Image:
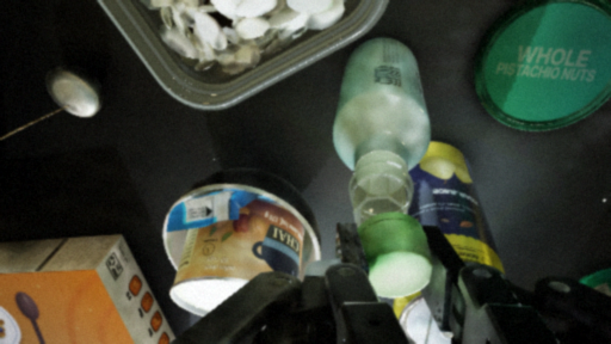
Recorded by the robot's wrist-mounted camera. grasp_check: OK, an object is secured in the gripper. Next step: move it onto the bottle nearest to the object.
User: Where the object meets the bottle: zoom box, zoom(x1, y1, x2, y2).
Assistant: zoom(280, 130, 430, 280)
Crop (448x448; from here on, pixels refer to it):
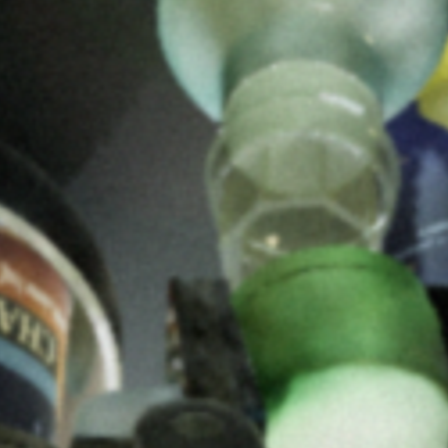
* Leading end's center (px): (324, 321)
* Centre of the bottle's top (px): (301, 263)
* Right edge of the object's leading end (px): (429, 312)
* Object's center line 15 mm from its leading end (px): (345, 417)
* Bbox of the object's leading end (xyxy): [221, 244, 428, 391]
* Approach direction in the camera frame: [0.14, -0.52, 0.84]
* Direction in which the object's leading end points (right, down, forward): [0.00, -0.60, 0.80]
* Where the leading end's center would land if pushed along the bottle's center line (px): (324, 294)
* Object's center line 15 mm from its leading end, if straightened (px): (326, 408)

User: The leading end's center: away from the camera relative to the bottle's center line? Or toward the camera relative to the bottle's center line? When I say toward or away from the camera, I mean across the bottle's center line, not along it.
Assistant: Away

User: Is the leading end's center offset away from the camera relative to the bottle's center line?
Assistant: Yes

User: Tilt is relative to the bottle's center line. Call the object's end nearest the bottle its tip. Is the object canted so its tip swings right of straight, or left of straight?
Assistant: Left

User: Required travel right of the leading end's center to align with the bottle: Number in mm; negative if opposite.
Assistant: -2.7

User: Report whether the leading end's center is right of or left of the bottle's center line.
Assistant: Right
